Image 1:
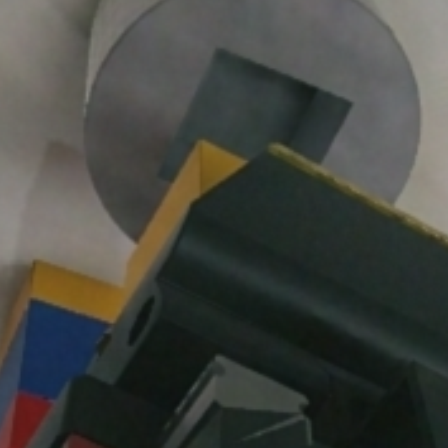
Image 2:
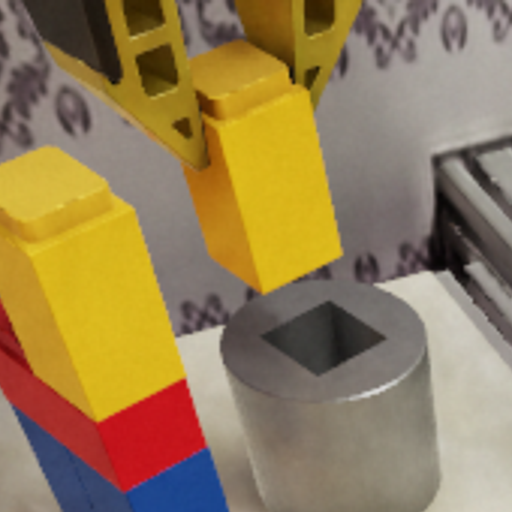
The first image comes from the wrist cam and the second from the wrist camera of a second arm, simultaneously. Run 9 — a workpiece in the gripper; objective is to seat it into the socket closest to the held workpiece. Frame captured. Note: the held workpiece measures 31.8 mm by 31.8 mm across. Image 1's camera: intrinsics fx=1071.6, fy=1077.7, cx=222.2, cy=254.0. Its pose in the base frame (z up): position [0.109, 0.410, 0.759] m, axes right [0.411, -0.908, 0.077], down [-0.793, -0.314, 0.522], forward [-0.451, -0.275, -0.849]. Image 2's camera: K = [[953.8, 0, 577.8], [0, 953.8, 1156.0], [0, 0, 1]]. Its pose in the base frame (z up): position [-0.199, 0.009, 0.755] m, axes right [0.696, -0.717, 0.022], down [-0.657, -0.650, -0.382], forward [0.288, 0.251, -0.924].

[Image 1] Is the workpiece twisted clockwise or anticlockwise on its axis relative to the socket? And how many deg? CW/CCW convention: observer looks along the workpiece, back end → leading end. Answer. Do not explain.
clockwise, 4.5°

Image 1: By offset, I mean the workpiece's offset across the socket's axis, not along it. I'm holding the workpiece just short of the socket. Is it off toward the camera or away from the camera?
It's off away from the camera.

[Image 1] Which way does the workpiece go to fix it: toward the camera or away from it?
Toward the camera, 7.2 mm.

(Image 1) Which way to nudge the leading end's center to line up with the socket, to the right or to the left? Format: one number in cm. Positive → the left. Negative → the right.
-0.83

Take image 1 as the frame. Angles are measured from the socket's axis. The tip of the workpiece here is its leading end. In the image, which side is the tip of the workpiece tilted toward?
Right

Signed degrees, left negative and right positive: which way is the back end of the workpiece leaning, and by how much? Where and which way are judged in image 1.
-3.4°

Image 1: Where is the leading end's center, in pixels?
(232, 236)

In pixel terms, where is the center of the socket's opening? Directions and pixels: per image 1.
(254, 140)

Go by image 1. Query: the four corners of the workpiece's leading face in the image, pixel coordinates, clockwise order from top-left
(200, 138), (342, 207), (261, 324), (125, 263)

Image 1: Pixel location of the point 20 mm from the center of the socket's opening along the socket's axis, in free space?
(264, 183)

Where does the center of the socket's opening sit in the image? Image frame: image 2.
(323, 337)

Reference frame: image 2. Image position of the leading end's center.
(276, 256)

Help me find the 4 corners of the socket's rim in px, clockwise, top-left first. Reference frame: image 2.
(258, 336), (329, 299), (388, 338), (317, 376)

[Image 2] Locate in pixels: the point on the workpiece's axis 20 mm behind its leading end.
(254, 175)

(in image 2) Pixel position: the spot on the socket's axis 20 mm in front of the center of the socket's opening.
(310, 267)

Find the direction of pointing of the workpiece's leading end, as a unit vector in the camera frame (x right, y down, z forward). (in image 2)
[0.04, 0.39, 0.92]

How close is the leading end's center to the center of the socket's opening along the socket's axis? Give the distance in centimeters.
2.54 cm

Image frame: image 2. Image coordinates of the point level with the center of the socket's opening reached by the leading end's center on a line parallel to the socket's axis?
(295, 346)

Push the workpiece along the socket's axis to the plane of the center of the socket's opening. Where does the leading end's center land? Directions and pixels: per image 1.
(222, 177)
